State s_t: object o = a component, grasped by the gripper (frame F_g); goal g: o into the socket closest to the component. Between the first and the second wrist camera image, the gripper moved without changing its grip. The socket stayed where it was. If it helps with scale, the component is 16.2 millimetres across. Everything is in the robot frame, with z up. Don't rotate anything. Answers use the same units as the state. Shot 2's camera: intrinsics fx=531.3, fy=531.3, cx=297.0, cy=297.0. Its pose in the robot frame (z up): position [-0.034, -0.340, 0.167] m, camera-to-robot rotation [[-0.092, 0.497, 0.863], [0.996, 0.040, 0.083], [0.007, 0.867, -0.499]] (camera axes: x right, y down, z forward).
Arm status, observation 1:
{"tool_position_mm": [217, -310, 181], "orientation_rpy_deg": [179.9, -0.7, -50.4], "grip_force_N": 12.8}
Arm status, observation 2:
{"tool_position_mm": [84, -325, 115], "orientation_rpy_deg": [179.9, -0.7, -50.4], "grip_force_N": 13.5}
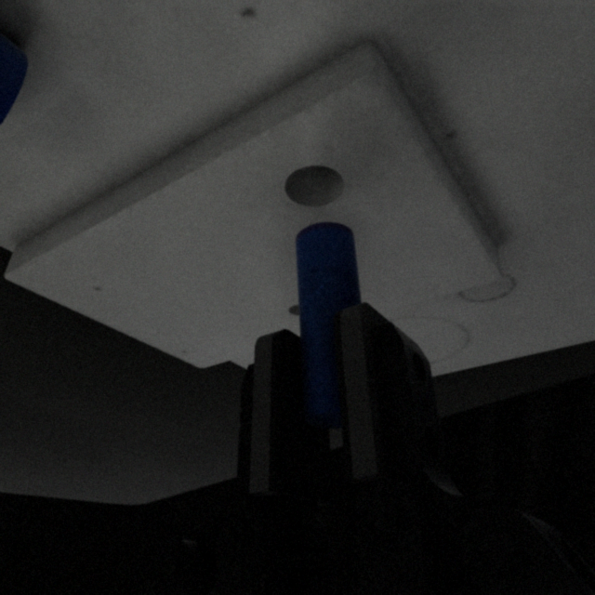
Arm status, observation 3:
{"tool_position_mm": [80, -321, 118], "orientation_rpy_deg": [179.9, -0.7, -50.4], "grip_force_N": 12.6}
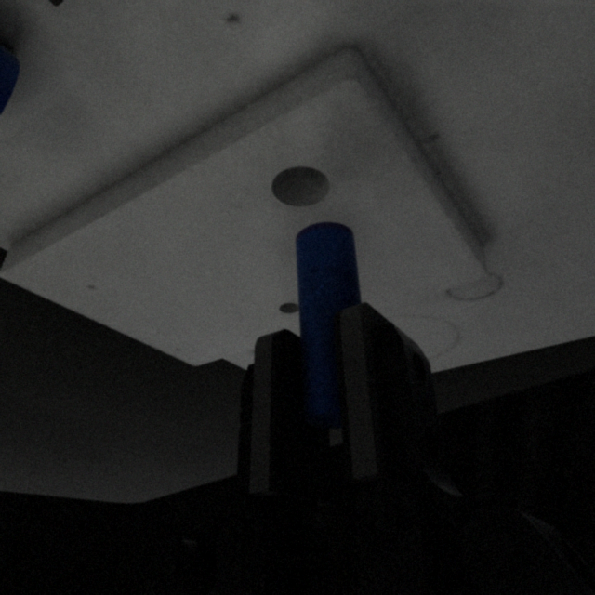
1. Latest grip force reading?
12.6 N
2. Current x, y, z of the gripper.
[80, -321, 118]
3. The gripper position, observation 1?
[217, -310, 181]
